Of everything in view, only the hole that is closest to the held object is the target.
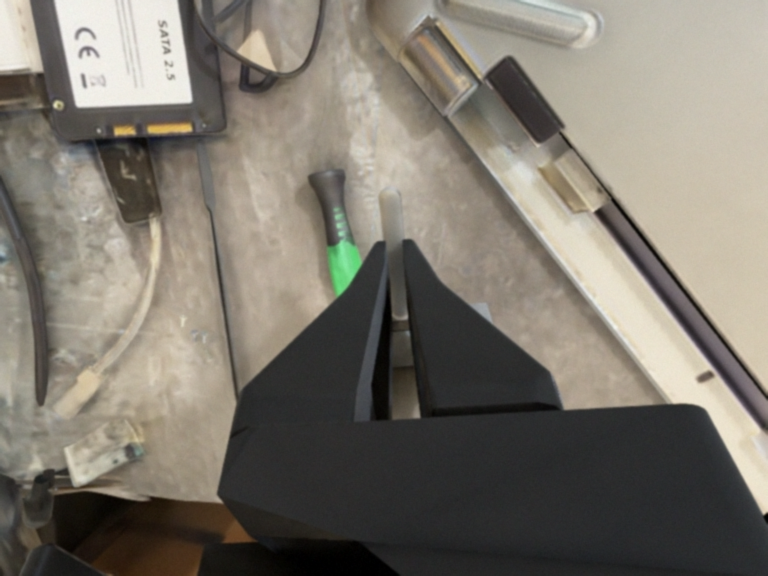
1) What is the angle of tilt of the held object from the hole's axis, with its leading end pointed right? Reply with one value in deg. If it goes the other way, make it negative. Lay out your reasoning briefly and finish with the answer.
Leading end at (401, 320)
30 mm back along its center line: (394, 241)
If it were straight, that would be at (392, 241)
The difference has a component of 1.8 px right
At about 3.41 px/mm, that's 1.8 / 3.41 = 0.5 mm
Its rear end leans asin(0.5 / 30) = 1° that way, so its leading end points left
Final answer: -1
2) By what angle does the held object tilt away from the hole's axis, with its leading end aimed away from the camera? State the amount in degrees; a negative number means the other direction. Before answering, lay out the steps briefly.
If it were straight, the held object would be seen about 51° from end-on
It's seen about 51° from end-on
Its rear end leans 51 - 51 = 0°
Final answer: 0
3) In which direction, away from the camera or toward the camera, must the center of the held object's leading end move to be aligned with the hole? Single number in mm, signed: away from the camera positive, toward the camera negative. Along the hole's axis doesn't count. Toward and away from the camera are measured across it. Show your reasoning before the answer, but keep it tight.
Leading end at (401, 320), hole at (402, 325)
Gap along the axis ≈ 0.5 mm
Pushed straight in, it lands at (401, 321)
Its miss has a component of 4.3 px away from the camera
Scale that way ≈ 1.93 px/mm
Offset = 4.3 / 1.93 = 2.2 mm
Final answer: -2.2
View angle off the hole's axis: 51°
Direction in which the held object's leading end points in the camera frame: [0.09, 0.81, 0.58]
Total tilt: 1°
